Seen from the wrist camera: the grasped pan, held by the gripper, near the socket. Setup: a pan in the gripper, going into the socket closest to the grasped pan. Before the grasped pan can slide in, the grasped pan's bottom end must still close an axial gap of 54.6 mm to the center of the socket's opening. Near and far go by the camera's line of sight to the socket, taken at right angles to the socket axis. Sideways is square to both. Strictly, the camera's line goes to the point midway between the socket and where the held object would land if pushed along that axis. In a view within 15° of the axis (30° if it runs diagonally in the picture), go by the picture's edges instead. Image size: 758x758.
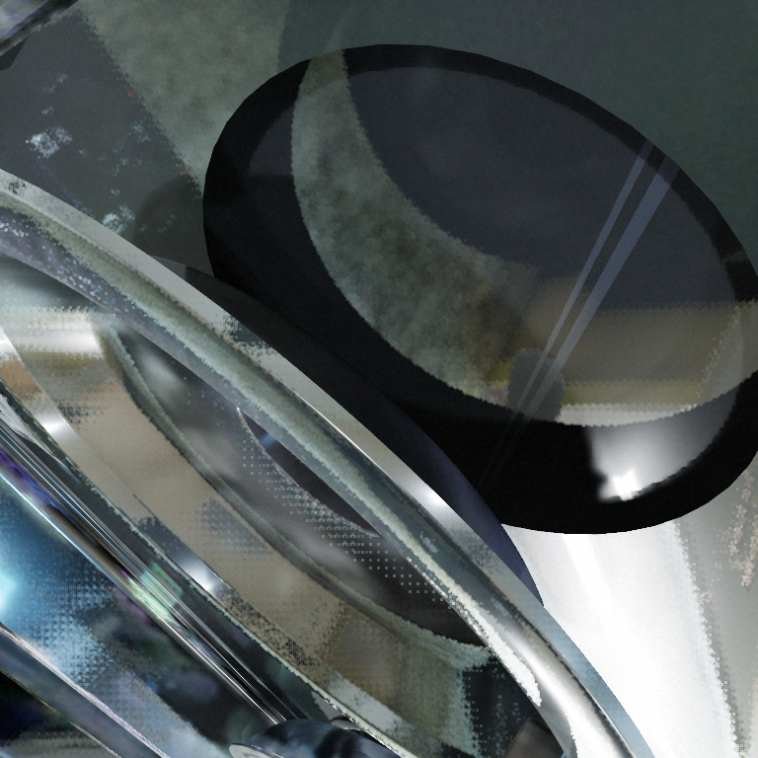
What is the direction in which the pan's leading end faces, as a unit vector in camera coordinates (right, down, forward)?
[0.59, -0.66, 0.46]
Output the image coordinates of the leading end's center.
[330, 447]
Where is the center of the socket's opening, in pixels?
[445, 345]
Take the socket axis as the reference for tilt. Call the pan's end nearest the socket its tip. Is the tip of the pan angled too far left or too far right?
Too far right
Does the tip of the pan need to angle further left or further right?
Further left
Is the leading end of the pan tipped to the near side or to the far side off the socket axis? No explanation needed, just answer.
near side
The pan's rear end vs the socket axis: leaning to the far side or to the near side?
far side
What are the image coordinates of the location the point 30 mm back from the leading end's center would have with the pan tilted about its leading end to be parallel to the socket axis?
[258, 549]
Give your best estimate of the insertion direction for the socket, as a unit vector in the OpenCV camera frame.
[0.48, -0.67, 0.57]
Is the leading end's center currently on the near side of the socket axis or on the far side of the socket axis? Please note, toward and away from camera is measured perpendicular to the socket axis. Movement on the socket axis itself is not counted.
near side
